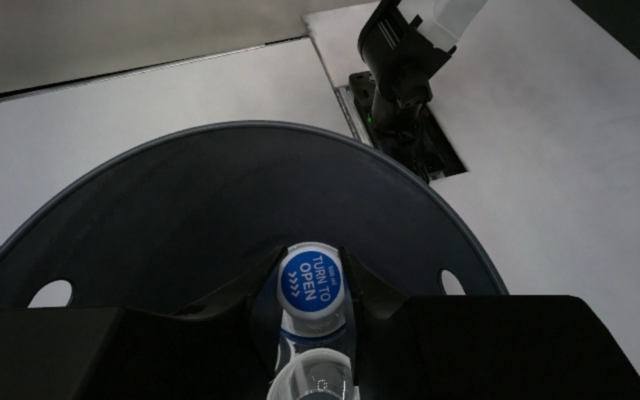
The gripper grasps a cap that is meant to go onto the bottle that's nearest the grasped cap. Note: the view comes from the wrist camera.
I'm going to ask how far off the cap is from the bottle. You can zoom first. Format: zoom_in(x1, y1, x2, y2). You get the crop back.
zoom_in(250, 220, 400, 370)
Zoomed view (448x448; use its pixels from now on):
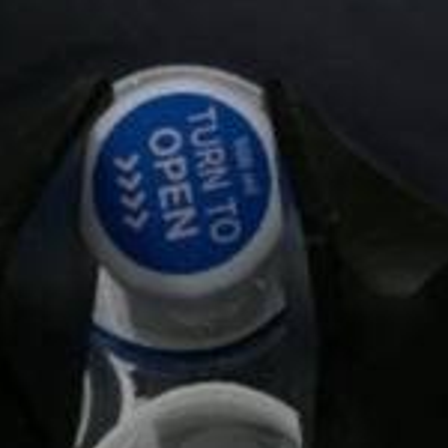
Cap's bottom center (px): (188,202)
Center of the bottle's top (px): (168,146)
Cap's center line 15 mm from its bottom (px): (182,181)
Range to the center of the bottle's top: 14.4 cm
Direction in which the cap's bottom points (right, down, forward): [0.04, 0.46, 0.89]
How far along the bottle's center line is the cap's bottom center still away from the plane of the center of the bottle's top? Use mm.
Hard to tell from nearly end-on: probably 0 to 8 mm. A side view would settle it.
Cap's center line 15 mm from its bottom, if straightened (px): (184,183)
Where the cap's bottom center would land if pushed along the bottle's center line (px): (189,205)
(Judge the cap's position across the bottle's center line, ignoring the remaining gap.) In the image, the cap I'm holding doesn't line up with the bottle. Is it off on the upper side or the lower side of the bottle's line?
lower
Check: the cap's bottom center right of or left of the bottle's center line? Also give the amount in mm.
Right, 3.4 mm
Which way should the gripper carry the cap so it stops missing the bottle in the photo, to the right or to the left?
It should carry it to the left.
